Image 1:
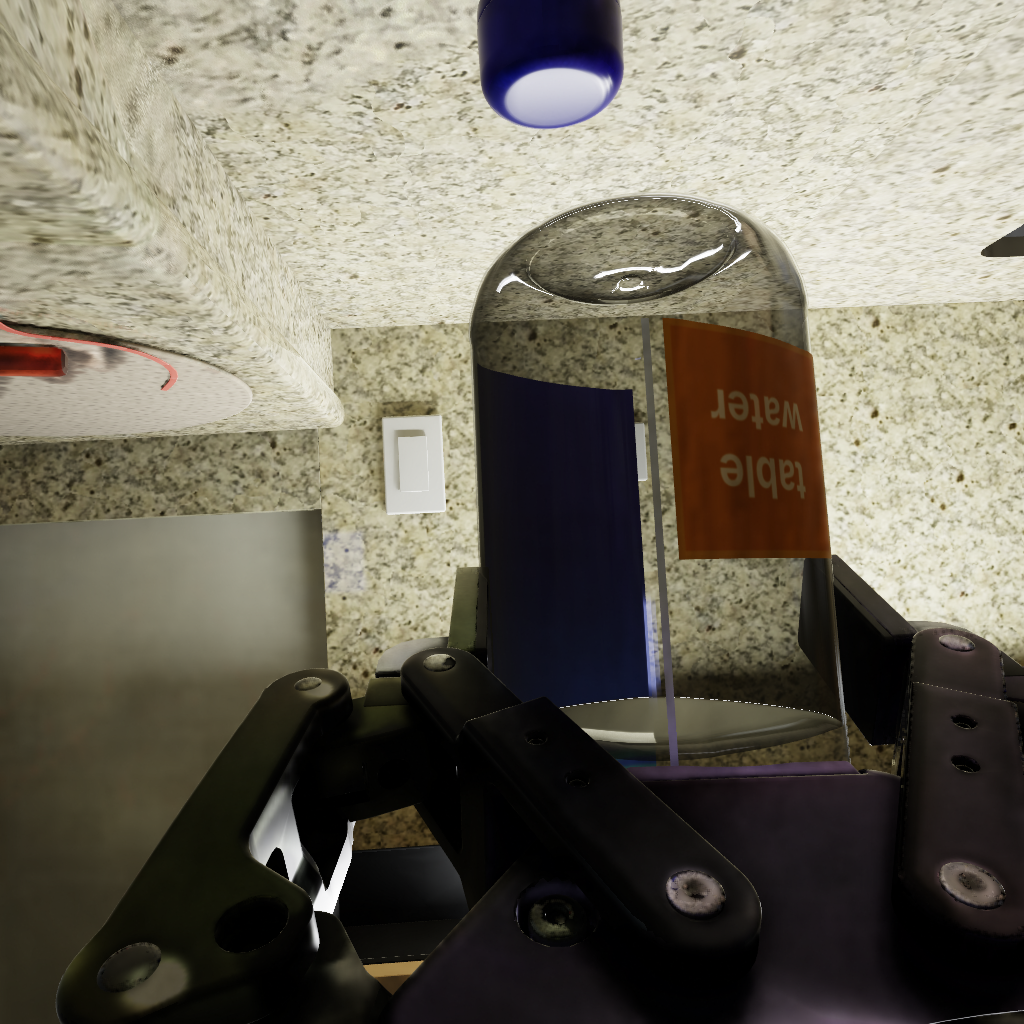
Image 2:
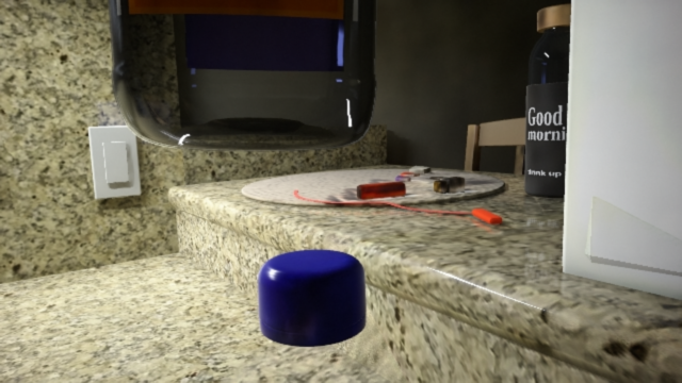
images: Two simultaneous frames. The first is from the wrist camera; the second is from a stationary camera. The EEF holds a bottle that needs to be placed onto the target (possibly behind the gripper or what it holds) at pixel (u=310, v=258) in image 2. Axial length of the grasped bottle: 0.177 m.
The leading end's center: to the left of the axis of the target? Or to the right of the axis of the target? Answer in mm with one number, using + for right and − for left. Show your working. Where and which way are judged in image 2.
Leading end at x=256, y=142, target at x=310, y=258
Gap along the axis ≈ 33.9 mm
Pushed straight on, it lands at x=262, y=267
Its miss has a component of 48.5 px left
Scale that way ≈ 3.61 px/mm
Offset = 48.5 / 3.61 = 13.4 mm
=> -13.4

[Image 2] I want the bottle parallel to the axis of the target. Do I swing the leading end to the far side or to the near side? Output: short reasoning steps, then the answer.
Leading end at x=256, y=142
20 mm back along its center line: x=255, y=64
If it were straight, that would be at x=252, y=64
The difference has a component of 0.5 px to the near side
At about 0.53 px/mm, that's 0.5 / 0.53 = 0.9 mm
Its rear end leans asin(0.9 / 20) = 3° that way, so its leading end points to the far side
=> near side

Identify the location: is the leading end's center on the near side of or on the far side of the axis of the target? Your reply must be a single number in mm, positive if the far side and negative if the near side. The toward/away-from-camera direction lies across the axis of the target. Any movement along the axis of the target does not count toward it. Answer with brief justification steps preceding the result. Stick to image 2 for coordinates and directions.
Image 2: leading end at x=256, y=142, target at x=310, y=258
Image 1: leading end at x=628, y=255, target at x=553, y=99
Let g be the gap along the axis, d the offset away from image 2's camera, and s the offset to the right in image 2
s ≈ -13.4 mm
In image 2 it looks 31.0 mm out along the axis: 0.96 g + 0.26 d + 0.01 s = 31.0
In image 1 it looks 14.2 mm across the axis (right is positive): -0.59 d - 0.81 s = 14.2
Solving: g = 34.0 mm, d = -5.7 mm
=> -5.7

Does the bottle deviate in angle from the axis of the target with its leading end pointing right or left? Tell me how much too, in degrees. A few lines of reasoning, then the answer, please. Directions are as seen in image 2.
Leading end at x=256, y=142
20 mm back along its center line: x=255, y=64
If it were straight, that would be at x=252, y=64
The difference has a component of 3.3 px right
At about 3.95 px/mm, that's 3.3 / 3.95 = 0.8 mm
Its rear end leans asin(0.8 / 20) = 2° that way, so its leading end points left
=> 2° left
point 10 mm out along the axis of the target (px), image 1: x=555, y=145
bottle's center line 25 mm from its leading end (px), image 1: x=635, y=368
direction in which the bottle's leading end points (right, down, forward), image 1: [-0.04, -0.99, 0.11]
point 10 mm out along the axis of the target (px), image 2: x=309, y=224
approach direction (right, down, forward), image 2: [0.03, 0.99, 0.13]
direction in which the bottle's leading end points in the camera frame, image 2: [-0.02, 0.98, 0.18]
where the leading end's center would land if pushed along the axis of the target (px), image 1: x=619, y=101

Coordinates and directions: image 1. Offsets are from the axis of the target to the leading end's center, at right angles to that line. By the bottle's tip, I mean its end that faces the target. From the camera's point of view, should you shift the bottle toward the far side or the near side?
The near side

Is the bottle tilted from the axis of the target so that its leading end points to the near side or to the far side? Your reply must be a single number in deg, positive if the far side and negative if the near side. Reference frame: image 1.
4
